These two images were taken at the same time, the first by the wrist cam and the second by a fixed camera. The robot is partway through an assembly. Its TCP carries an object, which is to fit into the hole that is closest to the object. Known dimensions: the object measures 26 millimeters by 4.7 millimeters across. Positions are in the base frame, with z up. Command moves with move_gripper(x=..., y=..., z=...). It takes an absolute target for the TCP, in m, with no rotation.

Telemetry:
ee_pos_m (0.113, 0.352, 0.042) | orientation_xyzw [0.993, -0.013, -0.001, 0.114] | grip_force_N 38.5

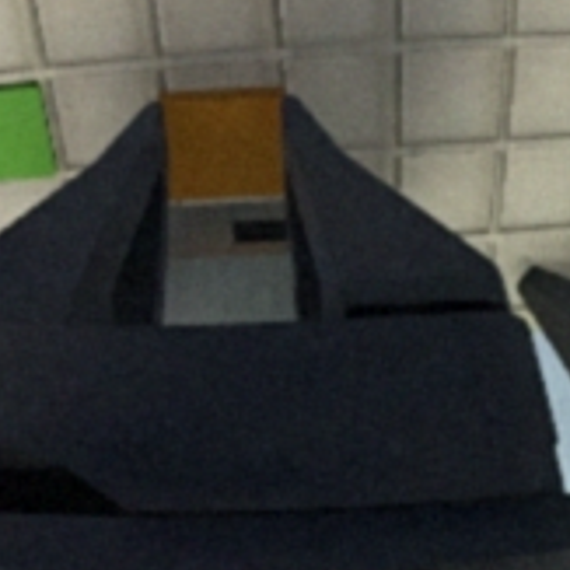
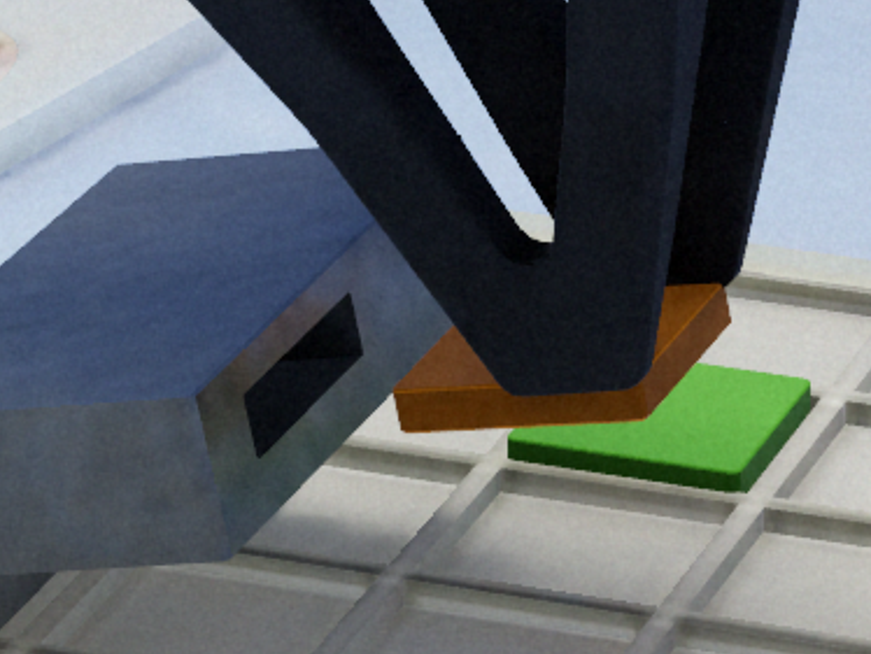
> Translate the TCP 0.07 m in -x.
move_gripper(x=0.043, y=0.352, z=0.042)
